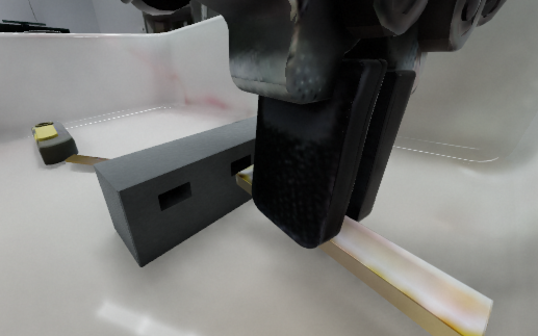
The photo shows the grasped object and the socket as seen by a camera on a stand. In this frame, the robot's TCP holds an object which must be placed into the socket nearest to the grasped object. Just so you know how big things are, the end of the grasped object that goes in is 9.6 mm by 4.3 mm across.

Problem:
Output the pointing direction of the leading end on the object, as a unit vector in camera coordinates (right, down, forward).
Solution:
[-0.53, -0.37, 0.77]
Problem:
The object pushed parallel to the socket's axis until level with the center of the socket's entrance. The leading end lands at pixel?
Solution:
(237, 169)
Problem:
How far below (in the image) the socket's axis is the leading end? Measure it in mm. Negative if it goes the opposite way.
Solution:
2.0
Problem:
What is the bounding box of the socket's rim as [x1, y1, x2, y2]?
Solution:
[230, 154, 251, 176]
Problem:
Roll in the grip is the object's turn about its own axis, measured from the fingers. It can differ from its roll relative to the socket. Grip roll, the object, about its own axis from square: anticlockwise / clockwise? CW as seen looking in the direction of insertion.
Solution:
anticlockwise
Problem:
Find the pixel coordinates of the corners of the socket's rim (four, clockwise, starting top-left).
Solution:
(230, 163), (250, 154), (251, 166), (231, 176)
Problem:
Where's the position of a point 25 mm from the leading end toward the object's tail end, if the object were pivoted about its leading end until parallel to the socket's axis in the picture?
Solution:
(315, 200)
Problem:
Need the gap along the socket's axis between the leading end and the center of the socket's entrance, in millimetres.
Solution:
4.5
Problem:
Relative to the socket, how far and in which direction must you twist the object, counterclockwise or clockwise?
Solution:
Twist it 7.6° clockwise.
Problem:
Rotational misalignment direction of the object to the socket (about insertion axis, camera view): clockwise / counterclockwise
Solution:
counterclockwise
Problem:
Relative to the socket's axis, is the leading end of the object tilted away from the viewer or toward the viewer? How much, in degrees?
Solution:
5.9° away
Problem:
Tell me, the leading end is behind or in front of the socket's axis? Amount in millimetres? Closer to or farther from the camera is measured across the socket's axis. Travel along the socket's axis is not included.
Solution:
1.5 mm in front
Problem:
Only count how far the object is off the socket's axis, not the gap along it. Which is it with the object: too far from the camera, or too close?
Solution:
Too close to the camera, 1.5 mm.
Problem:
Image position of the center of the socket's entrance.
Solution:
(241, 165)
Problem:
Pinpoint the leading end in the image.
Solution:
(246, 172)
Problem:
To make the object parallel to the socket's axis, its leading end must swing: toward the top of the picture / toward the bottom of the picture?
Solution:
down
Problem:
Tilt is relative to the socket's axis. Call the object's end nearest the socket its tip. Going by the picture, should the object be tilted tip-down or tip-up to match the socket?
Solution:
tip-down
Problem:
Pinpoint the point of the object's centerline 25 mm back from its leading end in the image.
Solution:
(305, 211)
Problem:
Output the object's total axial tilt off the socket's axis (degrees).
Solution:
10.3
